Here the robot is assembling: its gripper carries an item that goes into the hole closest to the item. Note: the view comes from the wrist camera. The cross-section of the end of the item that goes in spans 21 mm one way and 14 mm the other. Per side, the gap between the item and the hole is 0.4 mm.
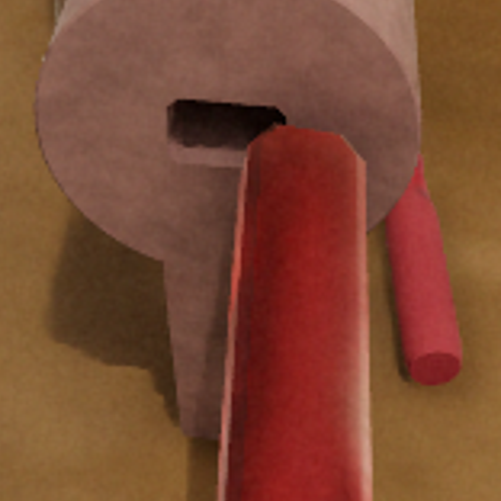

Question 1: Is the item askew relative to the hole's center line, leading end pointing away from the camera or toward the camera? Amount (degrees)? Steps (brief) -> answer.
Leading end at (302, 148)
50 mm back along its center line: (293, 379)
If it were straight, that would be at (290, 355)
The difference has a component of 25.1 px away from the camera
At about 4.35 px/mm, that's 25.1 / 4.35 = 5.8 mm
Its back end leans asin(5.8 / 50) = 7° that way, so its leading end points toward the camera
=> toward, 7°
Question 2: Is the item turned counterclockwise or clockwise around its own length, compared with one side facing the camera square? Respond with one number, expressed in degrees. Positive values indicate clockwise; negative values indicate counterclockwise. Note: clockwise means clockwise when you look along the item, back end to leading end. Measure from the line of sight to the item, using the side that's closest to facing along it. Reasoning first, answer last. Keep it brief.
Across its leading end, its midline runs from (263, 141) to (341, 155)
Square to the camera, that would run from (262, 146) to (342, 150)
So it's rolled about 10° clockwise
=> 10
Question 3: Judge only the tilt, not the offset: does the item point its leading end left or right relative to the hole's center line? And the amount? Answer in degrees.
left, 1°
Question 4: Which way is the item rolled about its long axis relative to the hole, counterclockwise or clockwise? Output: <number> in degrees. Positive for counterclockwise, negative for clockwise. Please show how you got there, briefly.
Across its leading end, its midline runs from (263, 141) to (341, 155)
Matched to the hole, that would run from (262, 145) to (342, 151)
So it's rolled about 7° clockwise
=> -7
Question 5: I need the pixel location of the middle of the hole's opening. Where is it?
(225, 135)
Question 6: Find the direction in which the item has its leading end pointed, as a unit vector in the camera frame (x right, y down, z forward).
[-0.01, -0.70, 0.71]
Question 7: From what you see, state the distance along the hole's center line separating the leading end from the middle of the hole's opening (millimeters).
2.3 mm
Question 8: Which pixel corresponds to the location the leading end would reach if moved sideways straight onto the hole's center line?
(224, 143)
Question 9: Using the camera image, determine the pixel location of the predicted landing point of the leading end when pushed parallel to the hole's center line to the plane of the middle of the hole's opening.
(303, 140)
